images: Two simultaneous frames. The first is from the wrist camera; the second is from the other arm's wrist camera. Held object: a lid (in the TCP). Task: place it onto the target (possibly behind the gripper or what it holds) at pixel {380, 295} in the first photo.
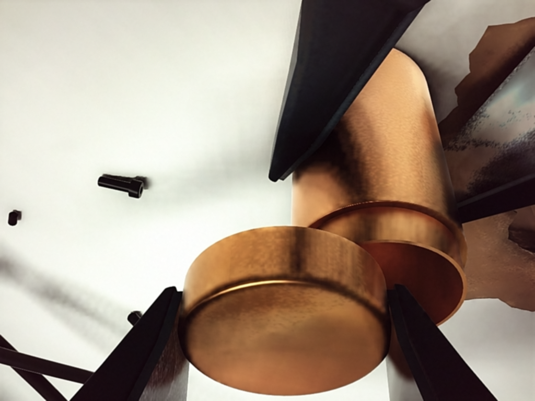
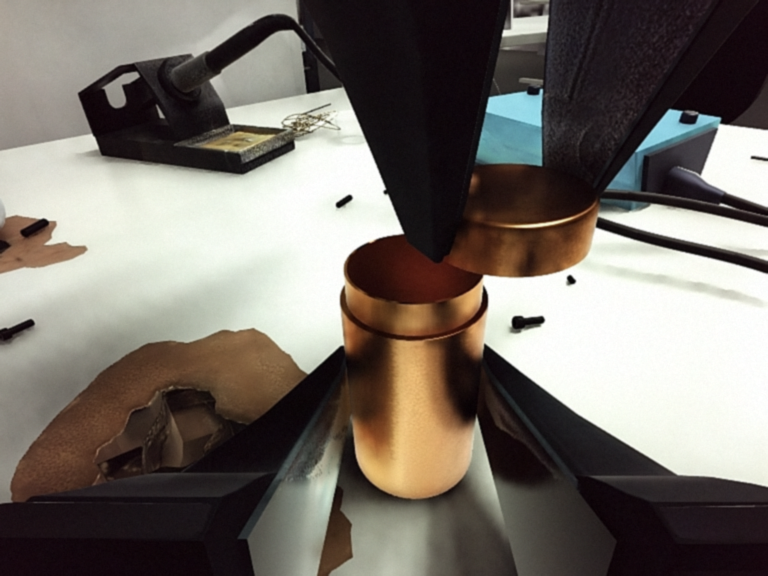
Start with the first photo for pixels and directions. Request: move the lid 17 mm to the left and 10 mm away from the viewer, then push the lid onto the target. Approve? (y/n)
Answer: No. That move goes the wrong way. Move the lid 17 mm to the right and 10 mm away from the viewer. Then push it straight on.
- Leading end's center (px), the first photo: (284, 292)
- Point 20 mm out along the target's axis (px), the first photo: (391, 397)
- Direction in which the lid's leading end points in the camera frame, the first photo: [0.02, -0.70, 0.71]
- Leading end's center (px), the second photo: (504, 236)
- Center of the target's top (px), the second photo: (413, 264)
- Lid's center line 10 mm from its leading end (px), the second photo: (509, 190)
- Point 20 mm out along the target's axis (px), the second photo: (413, 174)
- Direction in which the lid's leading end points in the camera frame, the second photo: [0.06, 0.83, 0.55]
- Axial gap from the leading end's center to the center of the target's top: 6 mm
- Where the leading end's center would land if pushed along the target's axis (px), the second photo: (501, 261)
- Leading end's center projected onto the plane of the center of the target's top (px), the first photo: (285, 264)
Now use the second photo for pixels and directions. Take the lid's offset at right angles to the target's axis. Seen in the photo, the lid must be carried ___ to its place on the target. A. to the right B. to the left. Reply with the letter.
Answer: B
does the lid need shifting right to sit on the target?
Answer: no
